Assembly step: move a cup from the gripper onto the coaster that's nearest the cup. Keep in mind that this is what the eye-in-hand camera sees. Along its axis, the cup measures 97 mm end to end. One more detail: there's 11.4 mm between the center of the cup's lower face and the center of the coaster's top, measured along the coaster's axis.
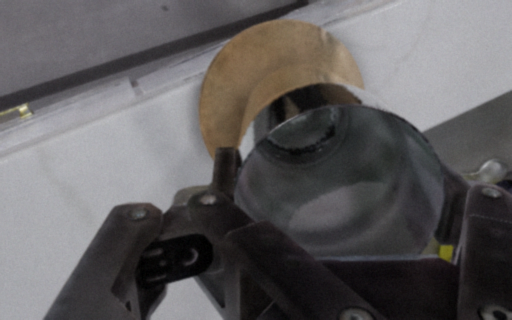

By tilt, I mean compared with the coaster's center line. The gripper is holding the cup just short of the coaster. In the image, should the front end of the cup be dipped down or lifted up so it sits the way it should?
down

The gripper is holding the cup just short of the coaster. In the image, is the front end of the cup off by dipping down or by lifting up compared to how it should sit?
up

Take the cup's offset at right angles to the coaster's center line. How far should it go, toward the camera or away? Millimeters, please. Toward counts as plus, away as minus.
+0.9 mm

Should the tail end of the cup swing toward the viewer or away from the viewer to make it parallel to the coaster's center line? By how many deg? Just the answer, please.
Away, 11°

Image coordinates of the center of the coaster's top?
(288, 111)

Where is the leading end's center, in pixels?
(297, 115)

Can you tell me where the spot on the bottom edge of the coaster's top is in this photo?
(262, 195)

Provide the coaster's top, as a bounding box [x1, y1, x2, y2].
[199, 19, 366, 197]

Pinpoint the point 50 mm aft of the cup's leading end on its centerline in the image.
(313, 149)

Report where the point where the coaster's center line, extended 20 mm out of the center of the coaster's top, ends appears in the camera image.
(302, 116)

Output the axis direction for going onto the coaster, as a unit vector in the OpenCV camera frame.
[-0.29, -0.21, 0.93]

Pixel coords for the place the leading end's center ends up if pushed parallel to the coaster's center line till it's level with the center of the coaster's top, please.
(289, 113)
